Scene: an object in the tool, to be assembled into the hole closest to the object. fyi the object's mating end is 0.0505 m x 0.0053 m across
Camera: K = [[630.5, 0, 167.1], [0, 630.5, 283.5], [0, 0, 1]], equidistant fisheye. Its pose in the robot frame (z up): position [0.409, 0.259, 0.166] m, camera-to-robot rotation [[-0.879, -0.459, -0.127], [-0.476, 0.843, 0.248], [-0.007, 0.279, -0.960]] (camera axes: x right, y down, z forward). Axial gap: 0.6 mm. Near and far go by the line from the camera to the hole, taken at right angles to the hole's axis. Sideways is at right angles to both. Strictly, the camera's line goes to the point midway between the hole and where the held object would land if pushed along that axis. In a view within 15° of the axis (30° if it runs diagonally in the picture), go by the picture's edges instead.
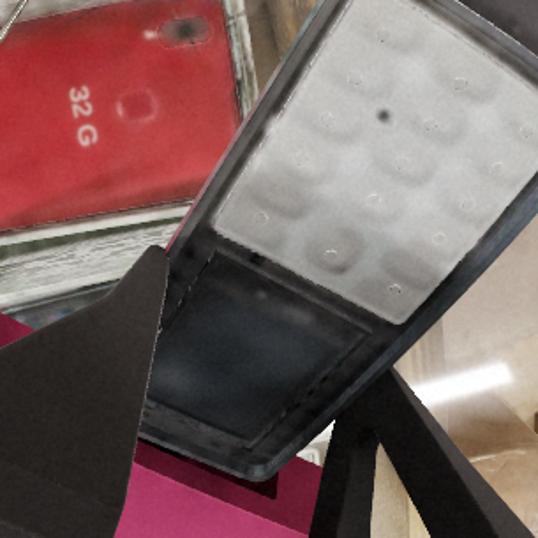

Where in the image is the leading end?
(170, 441)
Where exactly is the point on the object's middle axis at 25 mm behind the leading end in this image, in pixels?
(220, 382)
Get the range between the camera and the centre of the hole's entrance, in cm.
15.5 cm
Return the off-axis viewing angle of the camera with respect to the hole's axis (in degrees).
42
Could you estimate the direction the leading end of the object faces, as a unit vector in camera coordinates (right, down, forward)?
[-0.42, 0.67, 0.61]
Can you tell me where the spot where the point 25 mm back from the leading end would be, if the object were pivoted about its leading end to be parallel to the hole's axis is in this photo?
(222, 382)
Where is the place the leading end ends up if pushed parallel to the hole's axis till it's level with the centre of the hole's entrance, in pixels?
(169, 443)
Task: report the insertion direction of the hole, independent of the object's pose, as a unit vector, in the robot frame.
[0.00, 0.92, -0.39]
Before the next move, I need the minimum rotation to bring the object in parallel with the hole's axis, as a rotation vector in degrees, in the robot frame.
[0, 0, -1]
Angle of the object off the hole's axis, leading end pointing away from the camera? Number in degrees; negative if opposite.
1
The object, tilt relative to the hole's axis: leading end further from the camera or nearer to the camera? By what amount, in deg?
1° further
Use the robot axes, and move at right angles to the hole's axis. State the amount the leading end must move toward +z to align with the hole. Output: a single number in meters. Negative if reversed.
-0.002
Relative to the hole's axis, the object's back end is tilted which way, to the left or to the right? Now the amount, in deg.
1° left
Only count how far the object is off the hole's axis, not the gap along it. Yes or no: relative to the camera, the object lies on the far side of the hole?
No
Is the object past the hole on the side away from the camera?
No
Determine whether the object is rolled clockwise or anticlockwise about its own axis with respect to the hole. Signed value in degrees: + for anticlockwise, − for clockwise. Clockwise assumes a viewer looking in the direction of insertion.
1
